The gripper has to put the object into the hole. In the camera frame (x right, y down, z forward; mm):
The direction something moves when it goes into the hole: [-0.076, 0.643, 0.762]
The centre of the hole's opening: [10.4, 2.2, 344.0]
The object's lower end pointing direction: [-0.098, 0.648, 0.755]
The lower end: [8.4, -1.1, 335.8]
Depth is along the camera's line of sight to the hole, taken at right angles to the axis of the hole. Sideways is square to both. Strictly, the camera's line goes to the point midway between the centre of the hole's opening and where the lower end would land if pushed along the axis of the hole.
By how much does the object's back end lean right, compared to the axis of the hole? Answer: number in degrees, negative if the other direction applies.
1
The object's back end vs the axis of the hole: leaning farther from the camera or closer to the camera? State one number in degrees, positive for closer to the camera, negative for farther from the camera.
-1
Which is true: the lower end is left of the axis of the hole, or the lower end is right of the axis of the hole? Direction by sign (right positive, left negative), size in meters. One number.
-0.0023
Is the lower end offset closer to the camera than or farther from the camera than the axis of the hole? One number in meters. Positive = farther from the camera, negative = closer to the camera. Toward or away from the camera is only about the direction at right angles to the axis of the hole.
-0.0031
